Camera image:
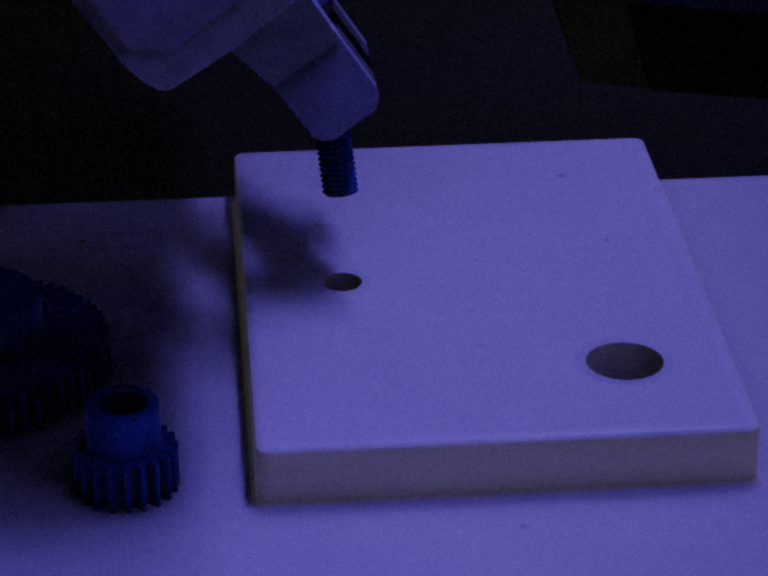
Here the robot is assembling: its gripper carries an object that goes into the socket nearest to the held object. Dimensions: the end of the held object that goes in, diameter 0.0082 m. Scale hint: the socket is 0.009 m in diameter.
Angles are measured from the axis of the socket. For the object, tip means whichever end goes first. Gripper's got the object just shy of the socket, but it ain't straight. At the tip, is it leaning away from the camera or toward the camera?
Toward
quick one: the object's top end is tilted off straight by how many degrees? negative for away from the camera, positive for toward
-7°
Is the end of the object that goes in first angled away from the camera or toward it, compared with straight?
toward
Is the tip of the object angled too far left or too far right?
Too far right
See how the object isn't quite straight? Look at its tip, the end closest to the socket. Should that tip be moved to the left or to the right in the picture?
Left
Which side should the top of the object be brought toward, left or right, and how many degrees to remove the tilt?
Right, 6°
